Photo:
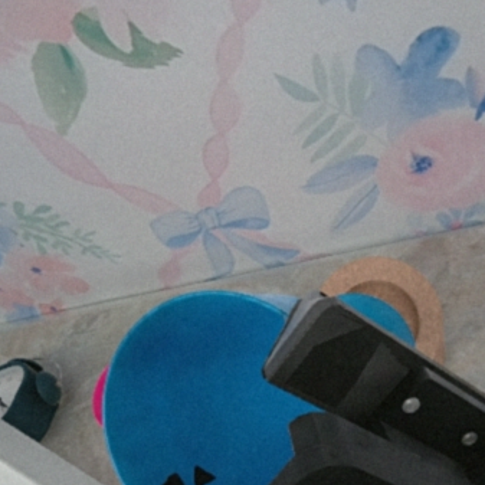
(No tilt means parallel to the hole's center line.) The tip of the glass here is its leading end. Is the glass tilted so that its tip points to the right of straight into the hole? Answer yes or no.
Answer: yes

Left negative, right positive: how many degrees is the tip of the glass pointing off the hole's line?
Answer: 6°

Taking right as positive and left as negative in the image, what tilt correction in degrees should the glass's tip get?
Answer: -6°

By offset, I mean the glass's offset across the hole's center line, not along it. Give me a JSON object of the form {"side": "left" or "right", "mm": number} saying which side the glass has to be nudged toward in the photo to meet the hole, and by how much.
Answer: {"side": "left", "mm": 4.8}

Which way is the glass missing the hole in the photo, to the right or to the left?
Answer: It's missing it to the right.

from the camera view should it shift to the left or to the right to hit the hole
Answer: to the left

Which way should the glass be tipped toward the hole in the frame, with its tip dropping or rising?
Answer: dropping

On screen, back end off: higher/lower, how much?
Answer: Lower, 3°

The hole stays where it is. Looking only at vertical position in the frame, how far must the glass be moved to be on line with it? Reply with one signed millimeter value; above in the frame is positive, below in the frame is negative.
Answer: +17.6 mm

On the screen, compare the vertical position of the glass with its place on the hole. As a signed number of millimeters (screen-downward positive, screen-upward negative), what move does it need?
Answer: -17.6 mm
